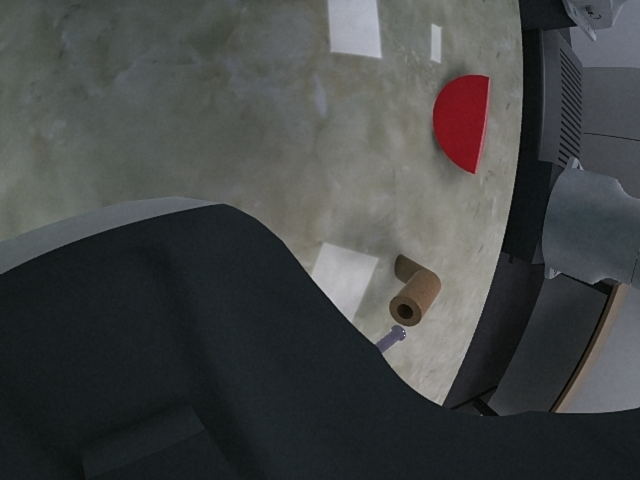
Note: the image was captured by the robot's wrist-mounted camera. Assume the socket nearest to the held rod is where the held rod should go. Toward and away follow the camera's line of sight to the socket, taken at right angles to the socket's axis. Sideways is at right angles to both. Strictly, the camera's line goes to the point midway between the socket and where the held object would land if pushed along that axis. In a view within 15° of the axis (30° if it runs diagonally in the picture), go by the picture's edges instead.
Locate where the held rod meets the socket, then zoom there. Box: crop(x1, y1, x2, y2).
crop(340, 270, 440, 370)
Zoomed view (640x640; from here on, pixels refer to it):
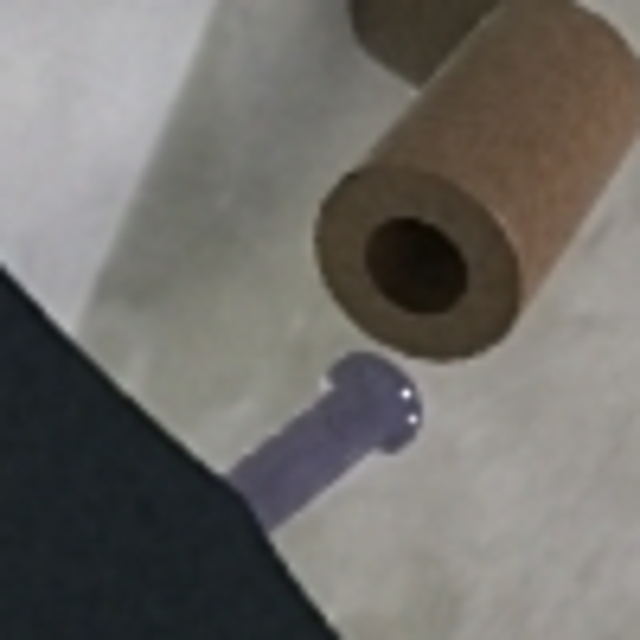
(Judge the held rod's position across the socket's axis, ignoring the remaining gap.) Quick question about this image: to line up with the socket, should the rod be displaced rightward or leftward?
It should be displaced leftward.
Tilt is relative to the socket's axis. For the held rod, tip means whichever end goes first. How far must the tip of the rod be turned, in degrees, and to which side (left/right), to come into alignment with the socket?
10 degrees, left
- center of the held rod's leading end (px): [383, 393]
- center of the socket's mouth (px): [416, 267]
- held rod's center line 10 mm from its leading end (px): [315, 448]
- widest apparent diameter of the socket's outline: 114 px
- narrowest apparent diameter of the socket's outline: 88 px
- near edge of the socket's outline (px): [443, 230]
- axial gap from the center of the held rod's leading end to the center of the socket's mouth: 14 mm
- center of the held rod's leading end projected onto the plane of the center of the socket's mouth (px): [444, 312]
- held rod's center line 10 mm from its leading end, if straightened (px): [333, 457]
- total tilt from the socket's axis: 10°
